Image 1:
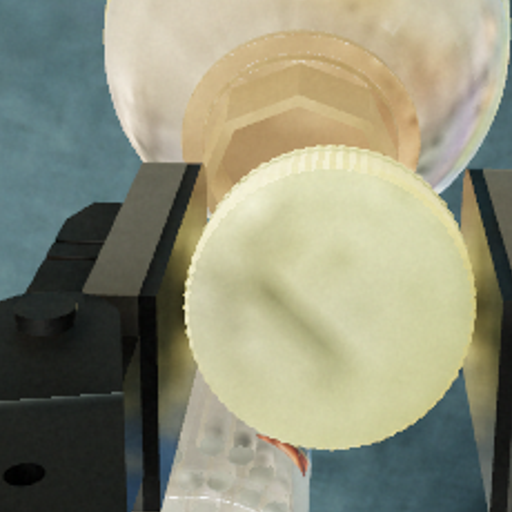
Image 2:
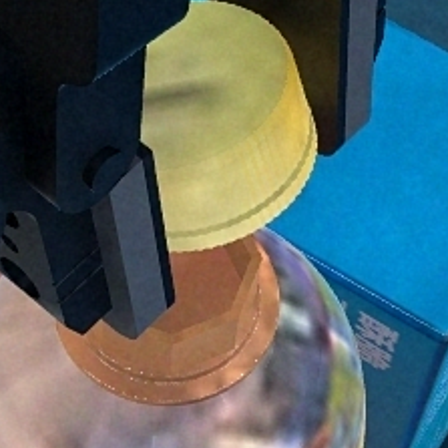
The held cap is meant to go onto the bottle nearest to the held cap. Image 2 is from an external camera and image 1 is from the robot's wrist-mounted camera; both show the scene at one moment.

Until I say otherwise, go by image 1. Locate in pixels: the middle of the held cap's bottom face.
(332, 281)
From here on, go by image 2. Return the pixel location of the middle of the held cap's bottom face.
(197, 159)
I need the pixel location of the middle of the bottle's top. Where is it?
(169, 259)
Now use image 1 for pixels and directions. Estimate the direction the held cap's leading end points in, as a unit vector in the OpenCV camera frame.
[-0.04, -0.07, 1.00]
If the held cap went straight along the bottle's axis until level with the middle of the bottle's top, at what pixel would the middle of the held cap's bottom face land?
(330, 188)
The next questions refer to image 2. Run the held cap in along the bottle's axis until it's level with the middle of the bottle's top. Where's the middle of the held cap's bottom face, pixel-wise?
(189, 240)
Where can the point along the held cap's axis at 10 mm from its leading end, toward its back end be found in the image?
(179, 103)
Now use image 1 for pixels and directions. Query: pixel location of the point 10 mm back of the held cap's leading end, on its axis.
(332, 301)
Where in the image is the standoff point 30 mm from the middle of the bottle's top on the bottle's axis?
(295, 322)
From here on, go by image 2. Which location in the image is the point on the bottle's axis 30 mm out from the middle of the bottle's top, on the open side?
(177, 145)
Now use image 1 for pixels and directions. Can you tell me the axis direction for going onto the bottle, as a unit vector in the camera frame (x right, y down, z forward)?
[-0.05, -0.40, 0.91]
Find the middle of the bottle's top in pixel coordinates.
(299, 187)
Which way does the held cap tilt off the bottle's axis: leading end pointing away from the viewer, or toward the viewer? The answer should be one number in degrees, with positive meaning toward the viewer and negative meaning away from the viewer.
-19.9
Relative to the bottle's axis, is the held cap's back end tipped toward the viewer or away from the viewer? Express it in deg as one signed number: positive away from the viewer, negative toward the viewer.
-19.9
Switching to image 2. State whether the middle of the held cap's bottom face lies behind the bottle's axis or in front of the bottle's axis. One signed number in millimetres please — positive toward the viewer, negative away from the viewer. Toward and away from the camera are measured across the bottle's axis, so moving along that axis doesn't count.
-3.0
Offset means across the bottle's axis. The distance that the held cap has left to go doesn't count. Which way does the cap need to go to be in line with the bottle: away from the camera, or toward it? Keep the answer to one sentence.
It needs to go toward the camera.
